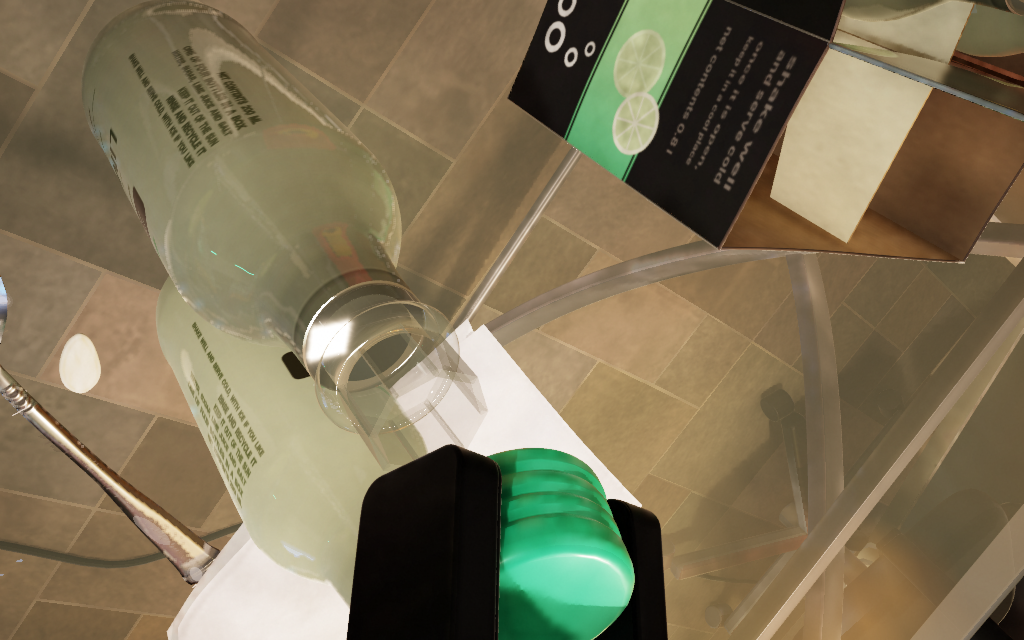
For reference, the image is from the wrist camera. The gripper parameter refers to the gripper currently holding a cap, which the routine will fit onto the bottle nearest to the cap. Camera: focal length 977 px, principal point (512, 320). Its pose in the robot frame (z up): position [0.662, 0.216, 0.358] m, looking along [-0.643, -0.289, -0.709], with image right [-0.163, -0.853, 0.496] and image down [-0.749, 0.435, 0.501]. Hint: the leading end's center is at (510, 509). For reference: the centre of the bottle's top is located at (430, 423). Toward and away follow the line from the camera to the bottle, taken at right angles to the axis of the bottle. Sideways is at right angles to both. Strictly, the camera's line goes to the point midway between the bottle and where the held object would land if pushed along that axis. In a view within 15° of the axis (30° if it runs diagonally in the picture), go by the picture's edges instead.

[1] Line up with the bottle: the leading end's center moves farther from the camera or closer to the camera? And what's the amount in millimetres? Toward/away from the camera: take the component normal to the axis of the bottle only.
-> Farther, 0.3 mm
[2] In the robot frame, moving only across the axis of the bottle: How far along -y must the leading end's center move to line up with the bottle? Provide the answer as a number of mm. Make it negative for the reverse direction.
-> -1.5
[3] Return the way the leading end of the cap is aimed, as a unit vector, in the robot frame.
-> [0.02, -0.29, -0.96]
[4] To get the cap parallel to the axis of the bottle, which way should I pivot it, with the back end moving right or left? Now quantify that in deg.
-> Right, 16°
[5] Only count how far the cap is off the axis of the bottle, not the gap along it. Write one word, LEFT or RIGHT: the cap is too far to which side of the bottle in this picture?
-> RIGHT
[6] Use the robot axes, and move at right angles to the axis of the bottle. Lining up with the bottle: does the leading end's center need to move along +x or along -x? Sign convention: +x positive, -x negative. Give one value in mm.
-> -0.7
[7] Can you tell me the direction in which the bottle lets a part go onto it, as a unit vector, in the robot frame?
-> [0.00, 0.00, -1.00]
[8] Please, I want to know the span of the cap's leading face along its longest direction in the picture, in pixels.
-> 187 px
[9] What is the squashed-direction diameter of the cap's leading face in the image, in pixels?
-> 117 px
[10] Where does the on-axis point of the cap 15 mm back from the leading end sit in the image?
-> (537, 599)
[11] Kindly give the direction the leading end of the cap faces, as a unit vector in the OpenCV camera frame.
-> [-0.23, -0.62, 0.75]
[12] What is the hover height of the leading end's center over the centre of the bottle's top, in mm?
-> 22.8 mm
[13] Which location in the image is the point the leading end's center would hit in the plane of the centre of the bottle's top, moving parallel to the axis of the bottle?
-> (438, 416)
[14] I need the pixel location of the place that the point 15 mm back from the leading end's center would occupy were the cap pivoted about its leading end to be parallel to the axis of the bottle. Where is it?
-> (568, 584)
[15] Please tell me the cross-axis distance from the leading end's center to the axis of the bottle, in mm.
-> 1.7 mm
